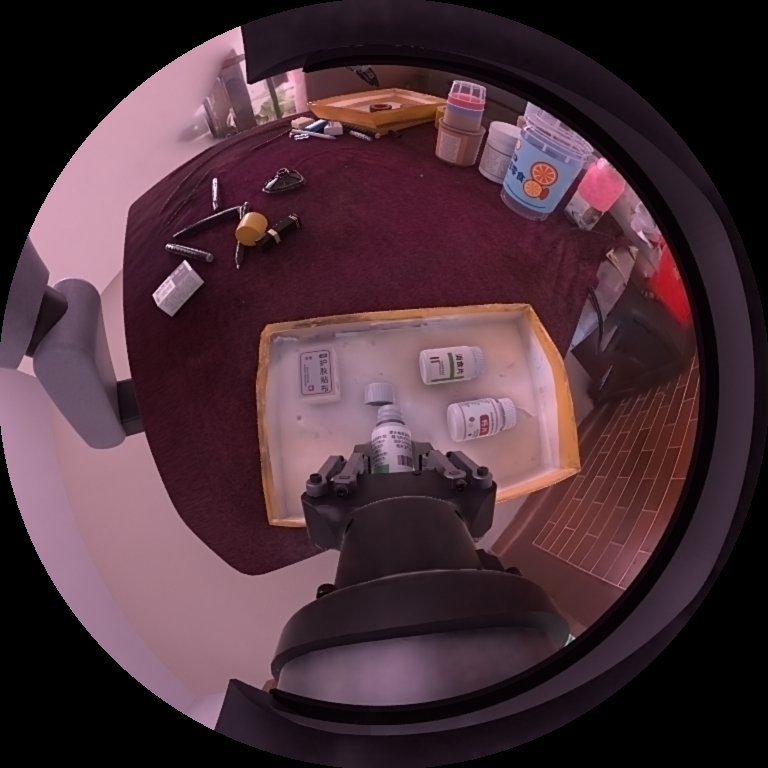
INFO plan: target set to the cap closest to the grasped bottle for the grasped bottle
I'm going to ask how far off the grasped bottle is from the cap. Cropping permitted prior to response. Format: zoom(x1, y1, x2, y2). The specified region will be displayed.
zoom(320, 380, 430, 490)
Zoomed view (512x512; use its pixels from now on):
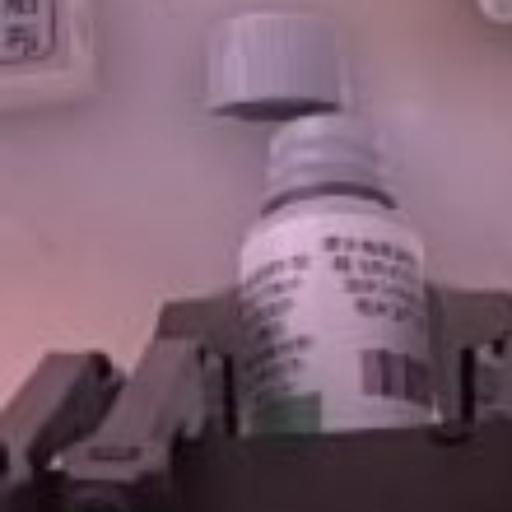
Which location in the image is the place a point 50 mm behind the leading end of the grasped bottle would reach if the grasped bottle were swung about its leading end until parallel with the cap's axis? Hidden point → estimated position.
(335, 402)
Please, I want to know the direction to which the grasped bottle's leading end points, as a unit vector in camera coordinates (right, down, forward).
[-0.03, -0.79, 0.61]
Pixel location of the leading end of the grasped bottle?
(325, 144)
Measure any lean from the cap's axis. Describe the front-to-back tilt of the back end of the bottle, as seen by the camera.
Leaning toward the camera
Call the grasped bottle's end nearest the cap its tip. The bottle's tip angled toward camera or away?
away
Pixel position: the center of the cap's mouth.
(277, 109)
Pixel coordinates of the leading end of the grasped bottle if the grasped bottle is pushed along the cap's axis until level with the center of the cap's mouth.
(324, 103)
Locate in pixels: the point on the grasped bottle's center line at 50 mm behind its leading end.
(337, 386)
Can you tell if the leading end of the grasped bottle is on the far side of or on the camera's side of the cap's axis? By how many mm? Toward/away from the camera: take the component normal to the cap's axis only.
Hard to tell from this view: probably between 12 mm to the camera's side and 11 mm to the far side. I'd look again from closer, or from another side.
